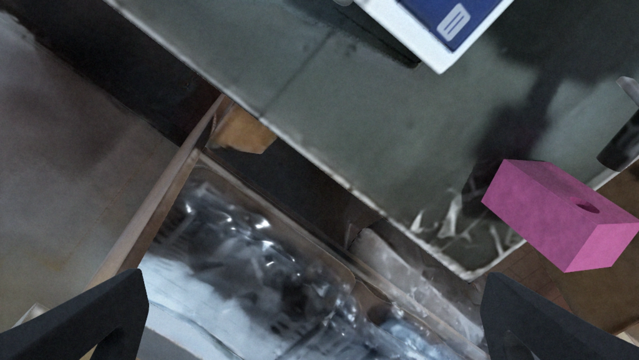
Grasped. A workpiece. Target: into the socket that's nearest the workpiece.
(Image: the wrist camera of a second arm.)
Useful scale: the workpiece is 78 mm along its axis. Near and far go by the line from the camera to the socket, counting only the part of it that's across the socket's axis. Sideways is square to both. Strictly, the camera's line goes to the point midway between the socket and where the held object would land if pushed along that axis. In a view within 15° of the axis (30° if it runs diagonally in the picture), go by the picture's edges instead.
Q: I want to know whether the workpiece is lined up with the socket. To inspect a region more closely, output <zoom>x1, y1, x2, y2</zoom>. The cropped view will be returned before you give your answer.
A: <zoom>499, 120, 639, 260</zoom>
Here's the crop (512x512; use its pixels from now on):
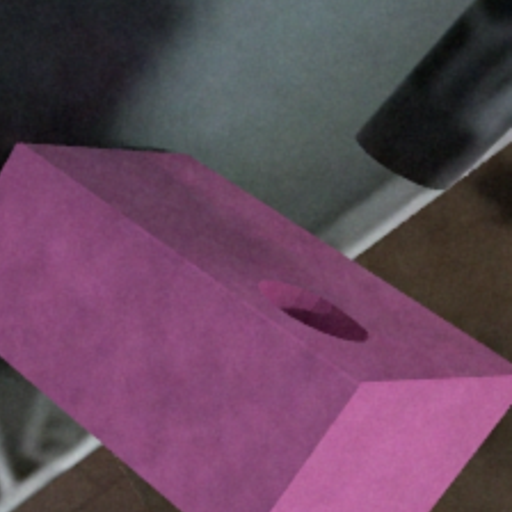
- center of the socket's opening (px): (313, 310)
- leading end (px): (401, 161)
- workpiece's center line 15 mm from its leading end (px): (467, 90)
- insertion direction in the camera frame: [-0.28, 0.84, 0.46]
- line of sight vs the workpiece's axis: 72 degrees
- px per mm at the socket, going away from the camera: 1.7
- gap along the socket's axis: 30 mm
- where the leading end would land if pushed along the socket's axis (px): (303, 307)
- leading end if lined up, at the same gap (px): (412, 164)
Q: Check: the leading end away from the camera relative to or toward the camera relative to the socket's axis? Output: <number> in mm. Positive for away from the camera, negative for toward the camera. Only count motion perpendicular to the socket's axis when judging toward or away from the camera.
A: -1
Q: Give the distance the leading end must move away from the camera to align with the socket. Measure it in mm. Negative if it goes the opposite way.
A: +1
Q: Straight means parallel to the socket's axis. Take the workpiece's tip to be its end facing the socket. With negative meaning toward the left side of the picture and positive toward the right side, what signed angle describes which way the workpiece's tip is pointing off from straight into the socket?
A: -8°
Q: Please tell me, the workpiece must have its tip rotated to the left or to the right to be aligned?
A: To the right.
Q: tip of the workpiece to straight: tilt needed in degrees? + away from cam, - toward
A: -6°
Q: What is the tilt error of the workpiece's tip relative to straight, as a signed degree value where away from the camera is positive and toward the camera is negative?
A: +6°
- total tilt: 10 degrees
